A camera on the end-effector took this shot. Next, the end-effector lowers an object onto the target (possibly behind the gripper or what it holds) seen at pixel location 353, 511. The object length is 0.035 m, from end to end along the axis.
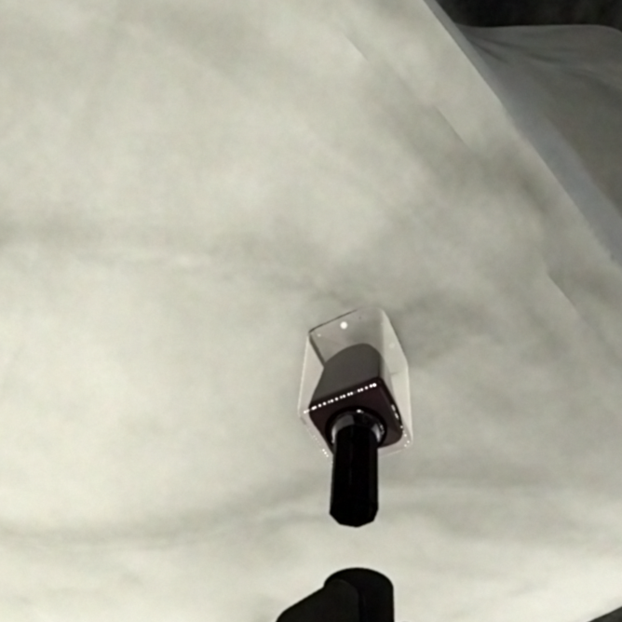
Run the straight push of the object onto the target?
No. Move the object 1.6 mm left and 4.3 mm closer to the camera. Then guide it straight on.
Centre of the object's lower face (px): (358, 588)
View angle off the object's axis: 54°
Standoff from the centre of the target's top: 20.9 mm
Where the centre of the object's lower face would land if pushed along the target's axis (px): (359, 522)
